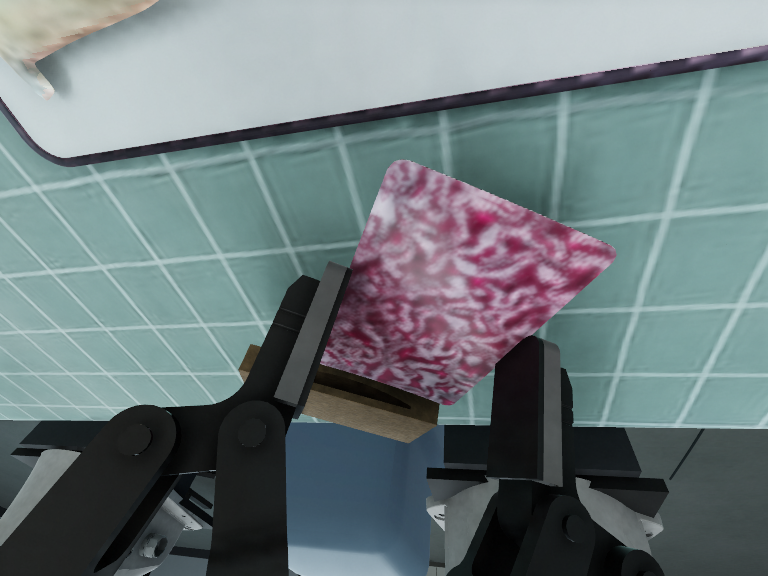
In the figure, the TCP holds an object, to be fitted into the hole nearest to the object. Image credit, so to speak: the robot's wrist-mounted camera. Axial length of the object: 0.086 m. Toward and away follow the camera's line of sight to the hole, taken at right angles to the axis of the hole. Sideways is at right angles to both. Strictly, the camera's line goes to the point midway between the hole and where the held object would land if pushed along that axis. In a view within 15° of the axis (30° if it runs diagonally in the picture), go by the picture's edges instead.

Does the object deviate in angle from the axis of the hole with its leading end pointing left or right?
Left
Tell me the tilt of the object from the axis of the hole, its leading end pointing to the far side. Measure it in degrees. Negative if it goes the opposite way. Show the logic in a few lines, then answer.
Leading end at (383, 384)
50 mm back along its center line: (440, 304)
If it were straight, that would be at (420, 328)
The difference has a component of 32.4 px to the far side
At about 3.02 px/mm, that's 32.4 / 3.02 = 10.7 mm
Its tail end leans asin(10.7 / 50) = 12° that way, so its leading end points to the near side
Answer: -12
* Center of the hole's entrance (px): (342, 383)
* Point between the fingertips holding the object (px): (432, 324)
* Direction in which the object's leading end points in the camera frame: [-0.33, 0.64, 0.69]
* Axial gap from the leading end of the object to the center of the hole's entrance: 14.9 mm
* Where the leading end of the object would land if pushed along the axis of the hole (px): (376, 394)
